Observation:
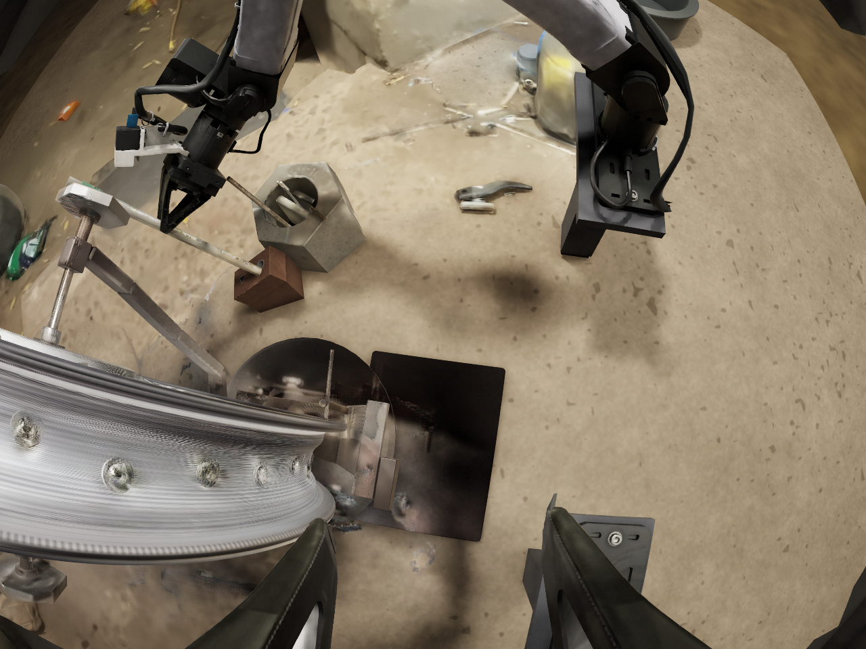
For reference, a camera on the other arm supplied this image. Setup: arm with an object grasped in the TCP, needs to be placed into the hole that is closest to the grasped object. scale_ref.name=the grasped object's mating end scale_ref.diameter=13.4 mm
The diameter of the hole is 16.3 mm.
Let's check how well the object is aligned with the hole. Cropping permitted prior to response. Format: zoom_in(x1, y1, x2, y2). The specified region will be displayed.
zoom_in(200, 200, 300, 300)
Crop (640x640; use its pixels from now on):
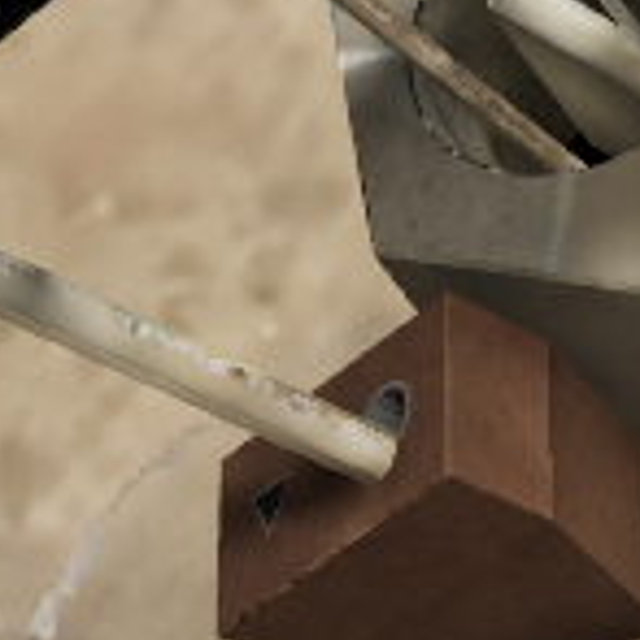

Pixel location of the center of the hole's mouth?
(384, 419)

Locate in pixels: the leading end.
(377, 457)

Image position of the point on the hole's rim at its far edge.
(367, 412)

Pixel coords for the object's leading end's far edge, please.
(364, 451)

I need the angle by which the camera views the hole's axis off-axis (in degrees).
59

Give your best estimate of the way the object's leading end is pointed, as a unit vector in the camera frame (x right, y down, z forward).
[0.51, 0.28, 0.82]

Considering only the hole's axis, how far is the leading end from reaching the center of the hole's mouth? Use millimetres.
1.0 mm

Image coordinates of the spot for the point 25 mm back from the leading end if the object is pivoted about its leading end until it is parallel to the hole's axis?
(294, 420)

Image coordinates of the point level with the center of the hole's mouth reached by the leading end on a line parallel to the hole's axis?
(380, 459)

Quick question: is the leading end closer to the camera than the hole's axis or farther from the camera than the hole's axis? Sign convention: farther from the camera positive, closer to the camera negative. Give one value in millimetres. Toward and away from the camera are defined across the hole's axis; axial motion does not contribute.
-5.8

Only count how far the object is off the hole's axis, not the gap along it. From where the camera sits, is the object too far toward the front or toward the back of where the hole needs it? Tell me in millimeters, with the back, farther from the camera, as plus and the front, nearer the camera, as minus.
-5.8 mm
